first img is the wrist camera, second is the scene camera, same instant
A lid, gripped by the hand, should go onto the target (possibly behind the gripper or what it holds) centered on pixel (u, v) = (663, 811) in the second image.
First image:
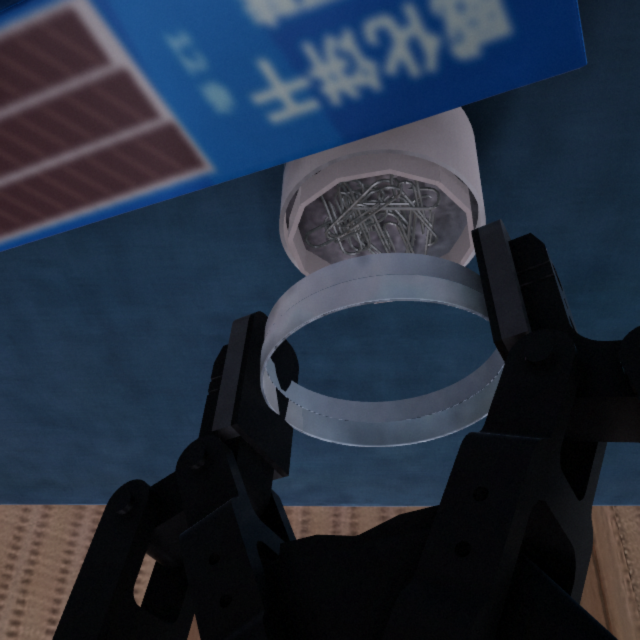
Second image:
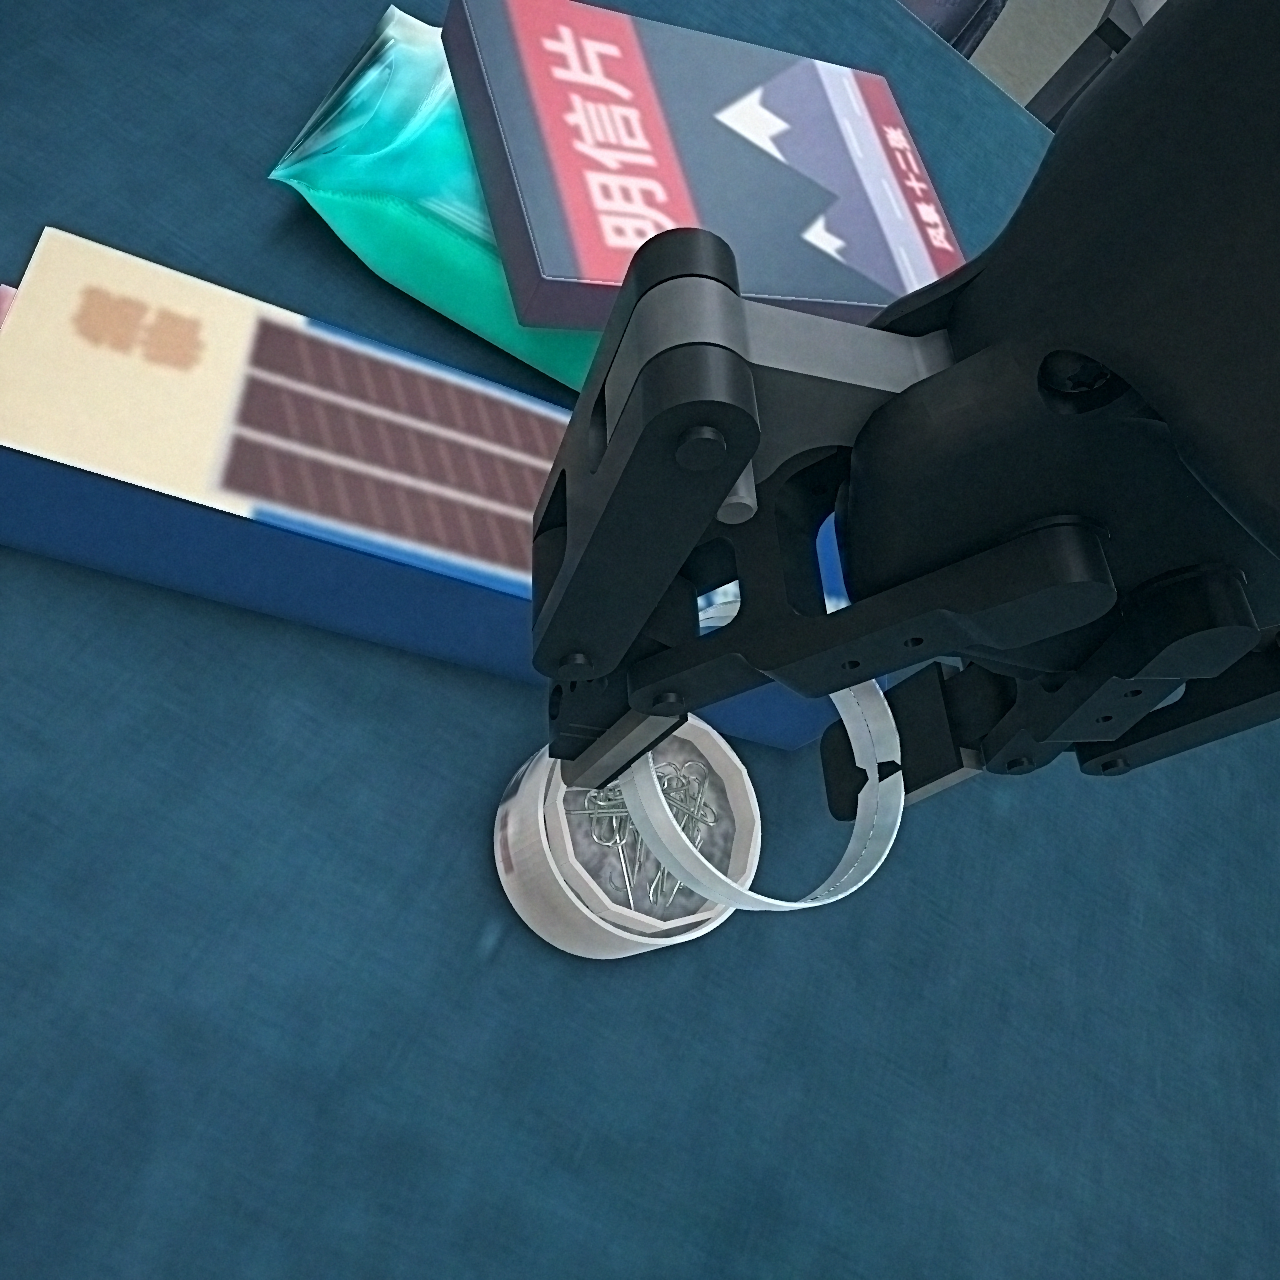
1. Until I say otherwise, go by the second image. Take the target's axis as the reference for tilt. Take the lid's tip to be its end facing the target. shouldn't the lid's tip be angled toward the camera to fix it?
no
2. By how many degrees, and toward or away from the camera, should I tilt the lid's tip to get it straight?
2 degrees, away from the camera.
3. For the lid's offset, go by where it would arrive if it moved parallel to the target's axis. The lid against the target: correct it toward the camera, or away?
toward the camera
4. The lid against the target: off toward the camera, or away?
away
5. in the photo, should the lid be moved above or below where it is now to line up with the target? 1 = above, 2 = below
2
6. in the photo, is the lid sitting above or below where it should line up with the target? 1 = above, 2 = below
1
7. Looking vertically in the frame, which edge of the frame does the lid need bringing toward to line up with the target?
The bottom edge
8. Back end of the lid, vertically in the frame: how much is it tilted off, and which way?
3°, down
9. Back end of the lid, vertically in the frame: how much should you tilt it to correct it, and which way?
3°, up
